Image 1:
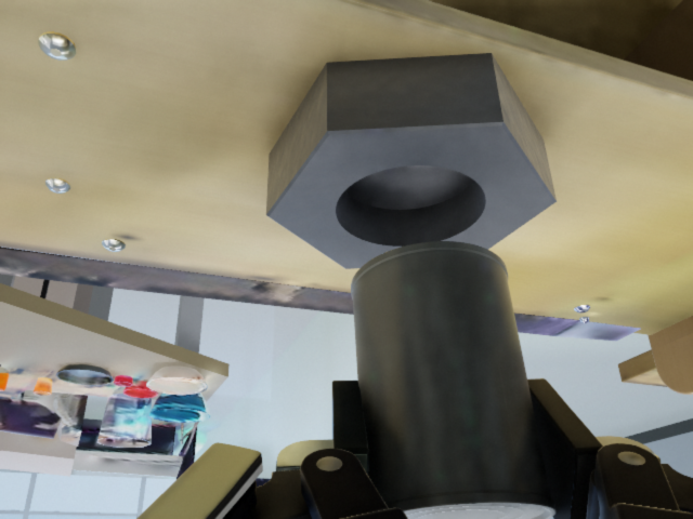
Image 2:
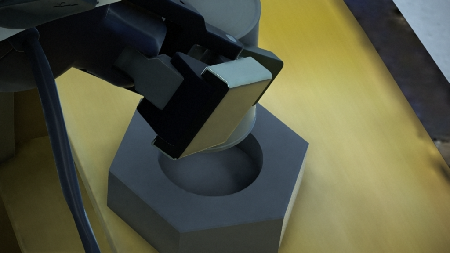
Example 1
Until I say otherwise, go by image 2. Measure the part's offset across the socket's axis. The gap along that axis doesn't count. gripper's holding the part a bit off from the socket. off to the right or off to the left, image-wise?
to the left

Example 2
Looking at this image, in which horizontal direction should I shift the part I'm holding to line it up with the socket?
To the right.

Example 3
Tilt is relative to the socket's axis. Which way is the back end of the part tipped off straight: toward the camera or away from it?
The back end is tipped toward the camera.

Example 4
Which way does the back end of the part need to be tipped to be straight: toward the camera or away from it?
The back end needs to be tipped away from the camera.

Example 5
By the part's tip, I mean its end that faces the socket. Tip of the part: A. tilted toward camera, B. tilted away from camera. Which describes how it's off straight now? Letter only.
B

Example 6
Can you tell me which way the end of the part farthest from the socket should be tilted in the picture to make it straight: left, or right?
Right

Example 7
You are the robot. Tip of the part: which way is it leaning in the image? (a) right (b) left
a
